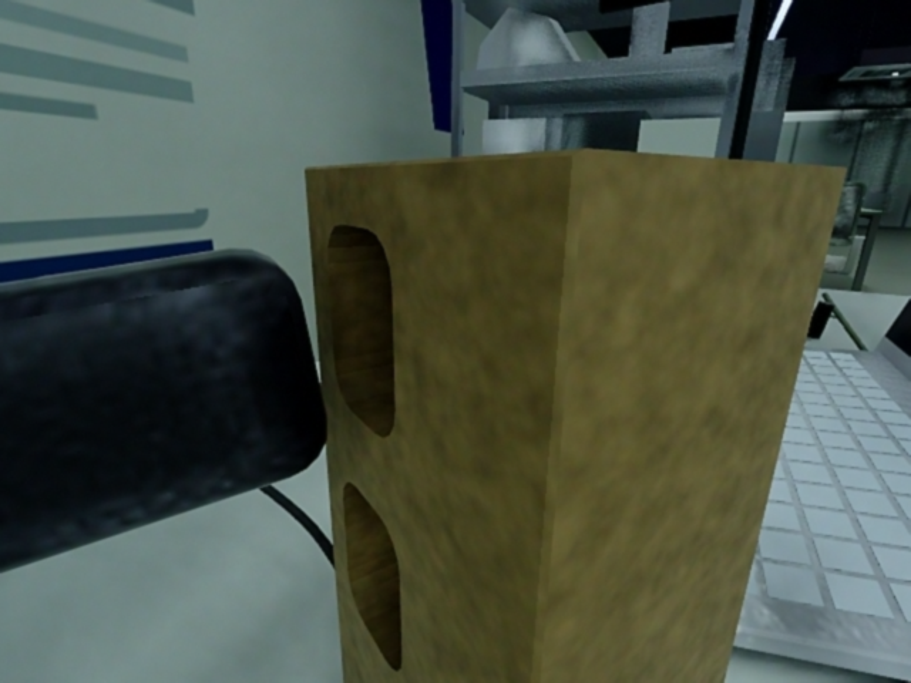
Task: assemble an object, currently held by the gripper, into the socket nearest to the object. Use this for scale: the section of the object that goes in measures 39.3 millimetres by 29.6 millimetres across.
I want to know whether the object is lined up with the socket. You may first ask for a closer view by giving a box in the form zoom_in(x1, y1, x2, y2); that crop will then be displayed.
zoom_in(0, 40, 560, 600)
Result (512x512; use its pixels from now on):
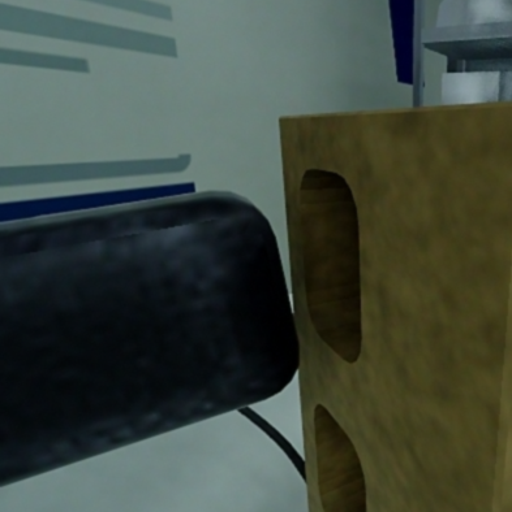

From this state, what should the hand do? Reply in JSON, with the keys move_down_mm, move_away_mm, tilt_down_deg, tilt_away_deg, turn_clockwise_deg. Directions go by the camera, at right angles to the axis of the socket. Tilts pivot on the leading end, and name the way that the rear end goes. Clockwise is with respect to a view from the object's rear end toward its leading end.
{"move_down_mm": -2.2, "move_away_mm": 1.0, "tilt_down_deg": -4, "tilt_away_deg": -11, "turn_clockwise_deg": 1}

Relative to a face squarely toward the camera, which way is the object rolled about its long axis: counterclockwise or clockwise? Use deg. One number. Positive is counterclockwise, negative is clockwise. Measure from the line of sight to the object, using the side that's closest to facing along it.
-19

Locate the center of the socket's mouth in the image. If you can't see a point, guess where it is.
(328, 265)

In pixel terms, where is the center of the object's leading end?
(283, 283)

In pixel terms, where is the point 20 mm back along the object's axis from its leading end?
(174, 309)

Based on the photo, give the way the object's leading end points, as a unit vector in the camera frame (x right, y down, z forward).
[0.90, -0.24, 0.37]

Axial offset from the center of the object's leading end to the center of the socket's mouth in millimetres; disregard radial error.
10.5 mm

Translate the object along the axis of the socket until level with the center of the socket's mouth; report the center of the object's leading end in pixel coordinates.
(331, 274)

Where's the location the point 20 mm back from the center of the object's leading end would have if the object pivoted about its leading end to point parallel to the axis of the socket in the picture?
(171, 302)
